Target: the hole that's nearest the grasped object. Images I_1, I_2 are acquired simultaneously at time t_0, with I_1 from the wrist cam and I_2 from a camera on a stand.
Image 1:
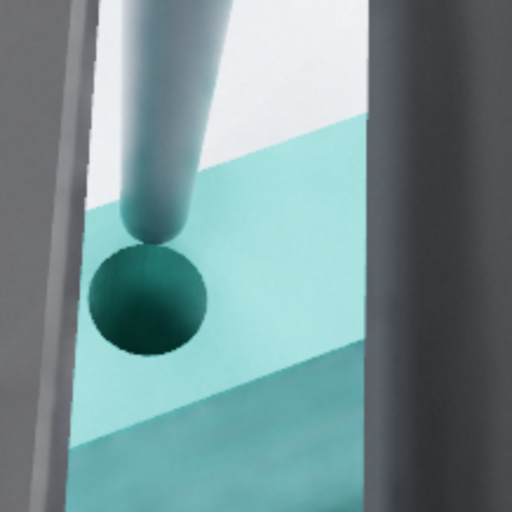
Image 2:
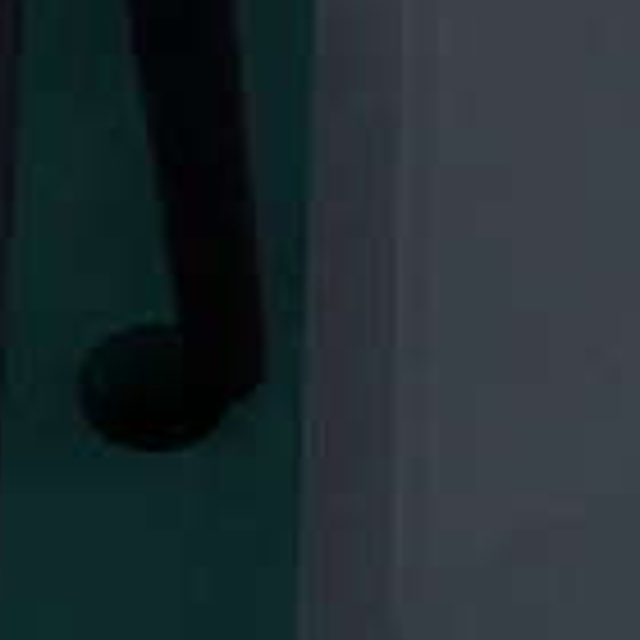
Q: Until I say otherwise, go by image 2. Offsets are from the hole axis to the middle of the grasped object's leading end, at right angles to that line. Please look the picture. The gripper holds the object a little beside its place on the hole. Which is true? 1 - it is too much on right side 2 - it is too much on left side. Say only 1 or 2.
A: 1
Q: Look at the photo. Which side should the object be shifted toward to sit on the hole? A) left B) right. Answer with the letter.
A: A
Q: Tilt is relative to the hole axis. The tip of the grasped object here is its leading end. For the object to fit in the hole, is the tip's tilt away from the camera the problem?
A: No
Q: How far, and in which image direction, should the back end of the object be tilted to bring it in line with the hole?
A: 5° to the right
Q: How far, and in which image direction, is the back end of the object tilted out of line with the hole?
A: 5° to the left
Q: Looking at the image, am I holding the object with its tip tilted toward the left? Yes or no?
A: No
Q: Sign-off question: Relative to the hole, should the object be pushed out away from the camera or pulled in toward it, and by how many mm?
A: Out away from the camera, 1.9 mm
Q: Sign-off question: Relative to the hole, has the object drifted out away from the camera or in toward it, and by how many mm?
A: In toward the camera, 1.9 mm
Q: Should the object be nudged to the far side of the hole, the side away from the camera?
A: Yes
